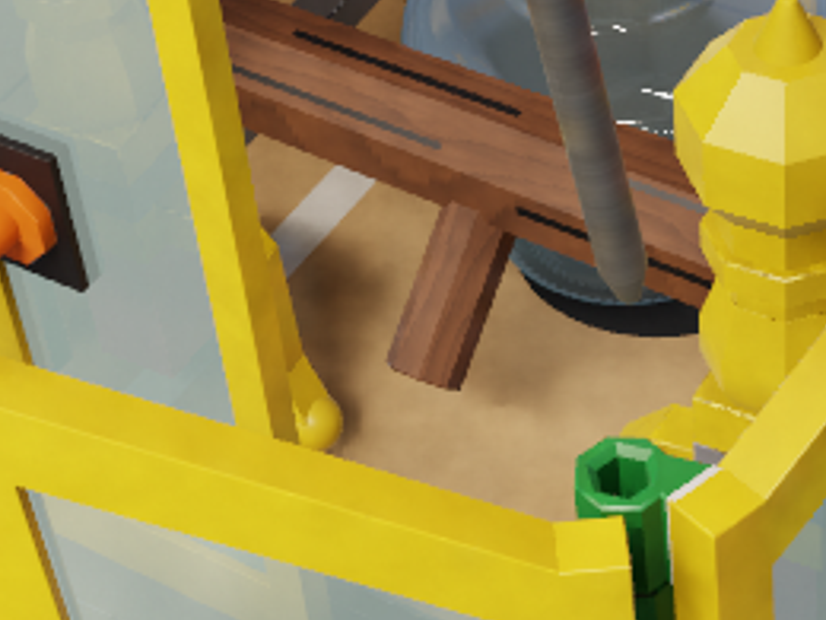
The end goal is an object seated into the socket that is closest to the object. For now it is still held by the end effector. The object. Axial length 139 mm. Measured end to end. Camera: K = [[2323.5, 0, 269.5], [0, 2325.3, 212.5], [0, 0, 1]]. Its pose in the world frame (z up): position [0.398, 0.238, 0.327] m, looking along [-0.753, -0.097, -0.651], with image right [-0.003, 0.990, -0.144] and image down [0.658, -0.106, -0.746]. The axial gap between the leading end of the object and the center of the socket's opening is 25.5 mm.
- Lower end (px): (631, 298)
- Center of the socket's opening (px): (623, 471)
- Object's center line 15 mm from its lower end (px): (597, 165)
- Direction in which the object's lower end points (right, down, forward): [0.27, 0.69, 0.67]
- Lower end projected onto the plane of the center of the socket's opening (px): (643, 509)
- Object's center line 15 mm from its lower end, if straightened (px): (622, 155)
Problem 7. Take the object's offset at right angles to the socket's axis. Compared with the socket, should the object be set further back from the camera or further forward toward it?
Further back
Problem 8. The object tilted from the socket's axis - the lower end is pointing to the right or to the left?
Right
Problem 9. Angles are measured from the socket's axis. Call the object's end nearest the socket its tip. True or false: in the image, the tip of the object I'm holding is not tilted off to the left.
True
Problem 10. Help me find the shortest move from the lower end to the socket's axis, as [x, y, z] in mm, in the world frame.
[-4.7, -1.2, 0.0]
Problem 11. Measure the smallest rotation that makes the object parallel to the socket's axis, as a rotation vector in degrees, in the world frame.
[-8, -3, 0]
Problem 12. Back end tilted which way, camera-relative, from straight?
Toward the camera.
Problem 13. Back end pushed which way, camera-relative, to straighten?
Away from the camera.
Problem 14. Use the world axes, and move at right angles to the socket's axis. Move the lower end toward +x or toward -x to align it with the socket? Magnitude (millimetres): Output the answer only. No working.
4.7 mm -x
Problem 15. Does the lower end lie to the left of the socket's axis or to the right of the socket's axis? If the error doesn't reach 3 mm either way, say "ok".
ok
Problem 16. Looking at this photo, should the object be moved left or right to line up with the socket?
It should be moved left.
